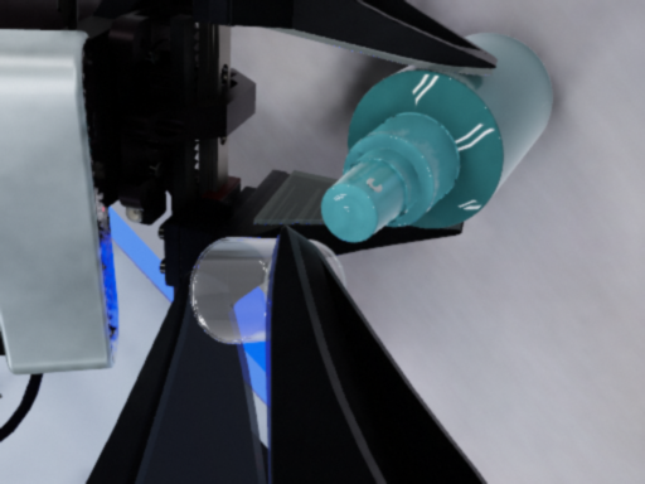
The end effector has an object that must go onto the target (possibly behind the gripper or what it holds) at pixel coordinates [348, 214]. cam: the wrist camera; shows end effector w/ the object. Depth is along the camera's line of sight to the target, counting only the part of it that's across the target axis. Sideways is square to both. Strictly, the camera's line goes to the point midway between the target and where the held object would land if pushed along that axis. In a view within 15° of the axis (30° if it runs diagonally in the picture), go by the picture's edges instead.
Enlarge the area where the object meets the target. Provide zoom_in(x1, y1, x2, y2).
zoom_in(120, 110, 490, 480)
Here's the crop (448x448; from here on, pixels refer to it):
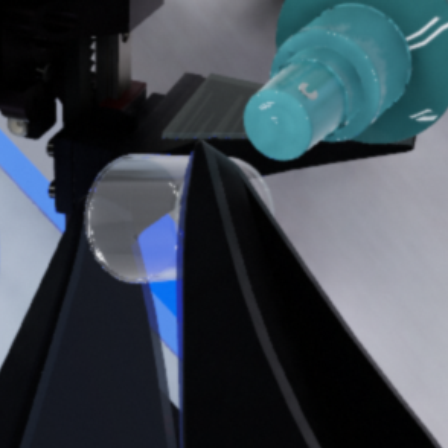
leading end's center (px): [223, 215]
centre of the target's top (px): [276, 126]
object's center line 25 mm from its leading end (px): [131, 218]
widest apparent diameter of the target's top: 77 px
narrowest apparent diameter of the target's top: 63 px
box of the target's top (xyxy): [242, 90, 311, 161]
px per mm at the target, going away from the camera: 4.3
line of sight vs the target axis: 35°
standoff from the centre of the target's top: 20.6 mm
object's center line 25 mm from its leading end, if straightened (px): [142, 292]
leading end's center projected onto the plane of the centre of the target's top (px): [275, 167]

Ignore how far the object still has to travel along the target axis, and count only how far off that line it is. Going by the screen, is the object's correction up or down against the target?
The correction is up on the screen.

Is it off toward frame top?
No

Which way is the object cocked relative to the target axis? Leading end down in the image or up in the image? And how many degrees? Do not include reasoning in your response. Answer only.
down, 22°

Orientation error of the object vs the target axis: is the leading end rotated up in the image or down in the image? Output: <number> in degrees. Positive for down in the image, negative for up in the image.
22

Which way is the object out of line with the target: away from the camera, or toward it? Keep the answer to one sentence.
It is out of line away from the camera.

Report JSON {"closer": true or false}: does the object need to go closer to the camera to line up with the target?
{"closer": true}
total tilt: 26°
